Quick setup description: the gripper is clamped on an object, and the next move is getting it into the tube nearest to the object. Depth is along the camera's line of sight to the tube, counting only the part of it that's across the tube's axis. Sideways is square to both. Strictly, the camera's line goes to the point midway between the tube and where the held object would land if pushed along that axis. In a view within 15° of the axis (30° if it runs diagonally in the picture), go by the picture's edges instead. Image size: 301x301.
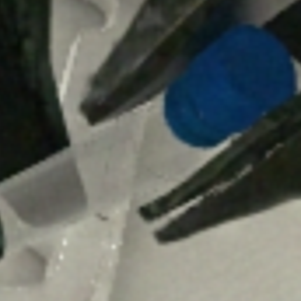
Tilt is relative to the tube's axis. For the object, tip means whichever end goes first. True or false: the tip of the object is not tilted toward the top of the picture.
True
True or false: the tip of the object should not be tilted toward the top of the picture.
False
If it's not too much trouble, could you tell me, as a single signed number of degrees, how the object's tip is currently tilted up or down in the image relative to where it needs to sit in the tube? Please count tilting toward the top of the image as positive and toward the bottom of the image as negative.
-6.7°
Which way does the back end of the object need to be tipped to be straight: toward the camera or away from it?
The back end needs to be tipped toward the camera.
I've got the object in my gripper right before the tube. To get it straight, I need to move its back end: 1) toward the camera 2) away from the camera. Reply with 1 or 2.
1
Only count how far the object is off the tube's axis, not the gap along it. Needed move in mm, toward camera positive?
-5.7 mm
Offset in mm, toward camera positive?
5.7 mm
